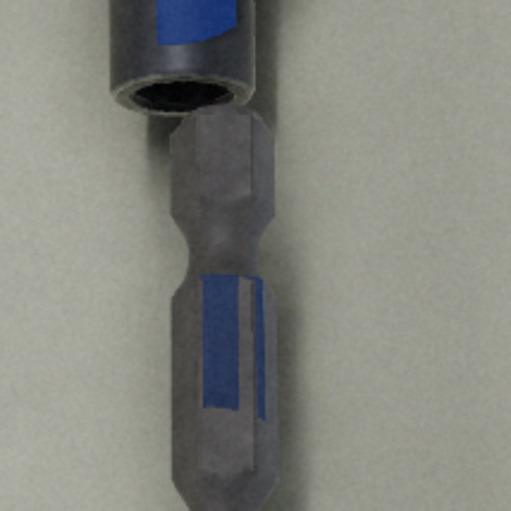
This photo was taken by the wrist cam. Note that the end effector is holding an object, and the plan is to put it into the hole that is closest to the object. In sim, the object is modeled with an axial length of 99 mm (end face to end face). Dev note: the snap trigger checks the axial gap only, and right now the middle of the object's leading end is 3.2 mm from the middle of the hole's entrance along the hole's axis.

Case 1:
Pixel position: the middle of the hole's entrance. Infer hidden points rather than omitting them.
(182, 97)
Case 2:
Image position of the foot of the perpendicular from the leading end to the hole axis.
(183, 143)
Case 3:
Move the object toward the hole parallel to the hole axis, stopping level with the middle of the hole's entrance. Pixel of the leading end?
(221, 75)
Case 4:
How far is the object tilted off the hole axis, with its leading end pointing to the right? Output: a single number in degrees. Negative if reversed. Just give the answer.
0
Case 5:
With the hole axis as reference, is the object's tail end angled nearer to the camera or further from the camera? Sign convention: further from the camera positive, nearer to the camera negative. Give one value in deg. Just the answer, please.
-13
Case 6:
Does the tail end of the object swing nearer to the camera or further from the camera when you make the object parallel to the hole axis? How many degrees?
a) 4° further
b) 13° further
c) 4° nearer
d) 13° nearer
b
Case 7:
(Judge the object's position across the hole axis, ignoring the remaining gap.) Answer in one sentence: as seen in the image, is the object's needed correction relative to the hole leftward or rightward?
Its needed correction is leftward.
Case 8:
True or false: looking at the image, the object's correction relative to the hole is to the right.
False
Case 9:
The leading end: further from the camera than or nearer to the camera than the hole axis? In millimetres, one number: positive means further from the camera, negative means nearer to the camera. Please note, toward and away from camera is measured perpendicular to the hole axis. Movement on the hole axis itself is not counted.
-5.1
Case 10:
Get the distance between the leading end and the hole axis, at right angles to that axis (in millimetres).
5.7 mm
